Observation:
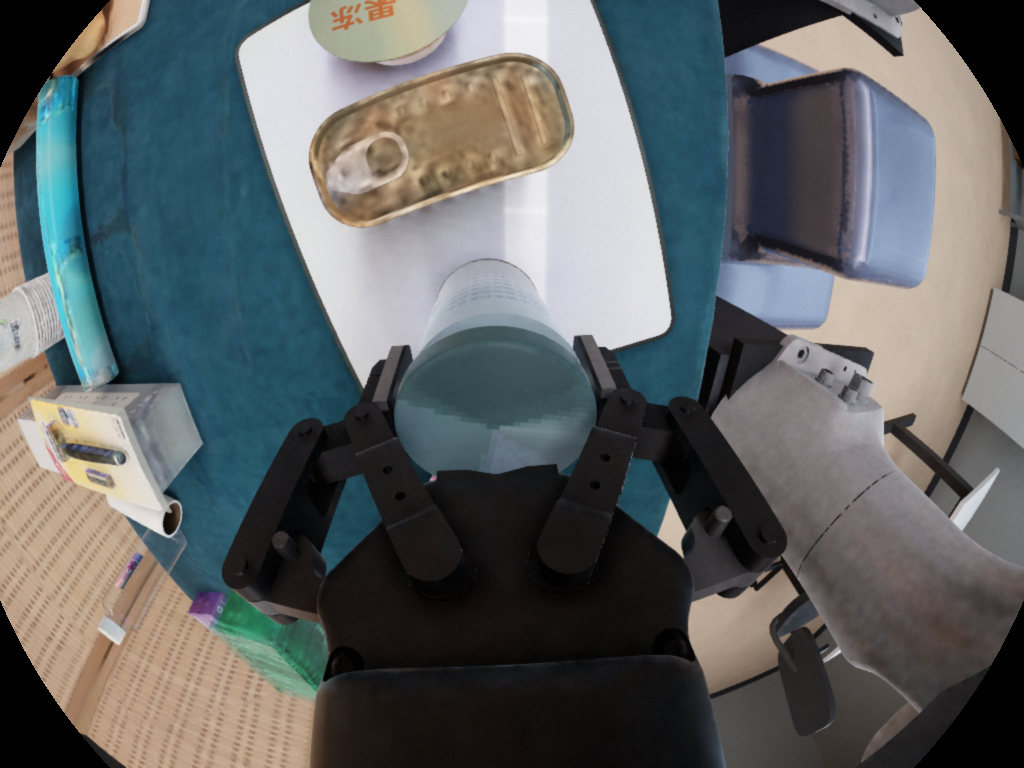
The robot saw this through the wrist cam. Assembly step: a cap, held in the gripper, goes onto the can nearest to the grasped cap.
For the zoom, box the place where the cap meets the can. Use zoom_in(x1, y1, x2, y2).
zoom_in(350, 190, 670, 510)
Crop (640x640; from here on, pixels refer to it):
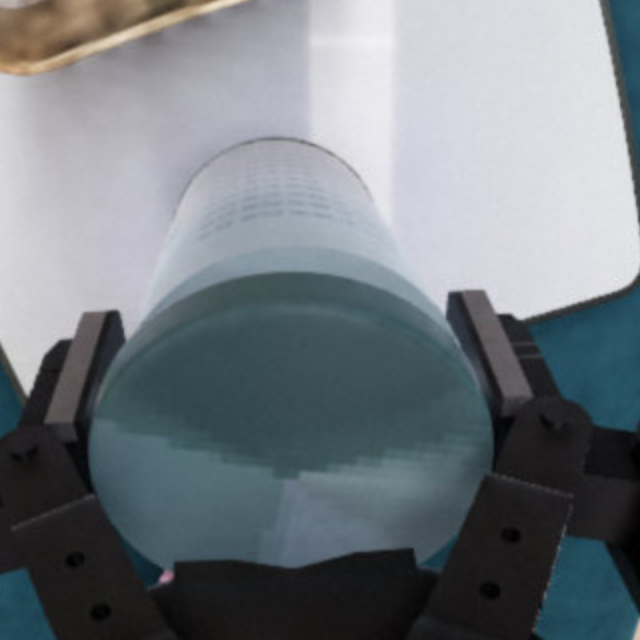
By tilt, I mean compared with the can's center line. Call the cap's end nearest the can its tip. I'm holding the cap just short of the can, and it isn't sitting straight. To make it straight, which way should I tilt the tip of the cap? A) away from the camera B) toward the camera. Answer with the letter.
A
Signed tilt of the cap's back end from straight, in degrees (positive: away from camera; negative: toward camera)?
+11°
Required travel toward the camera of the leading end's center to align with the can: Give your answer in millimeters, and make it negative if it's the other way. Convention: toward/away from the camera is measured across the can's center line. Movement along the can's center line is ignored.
-0.5
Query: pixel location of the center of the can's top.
[294, 419]
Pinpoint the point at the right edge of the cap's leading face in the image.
[481, 427]
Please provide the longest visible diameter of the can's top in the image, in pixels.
356
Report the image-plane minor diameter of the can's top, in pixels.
311
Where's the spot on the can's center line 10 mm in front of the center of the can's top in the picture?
[297, 448]
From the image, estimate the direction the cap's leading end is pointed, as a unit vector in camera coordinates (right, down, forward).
[-0.06, -0.61, 0.79]
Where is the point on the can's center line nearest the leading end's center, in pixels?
[296, 442]
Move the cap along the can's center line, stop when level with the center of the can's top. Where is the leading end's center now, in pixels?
[288, 417]
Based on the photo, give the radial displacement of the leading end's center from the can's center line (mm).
1.2
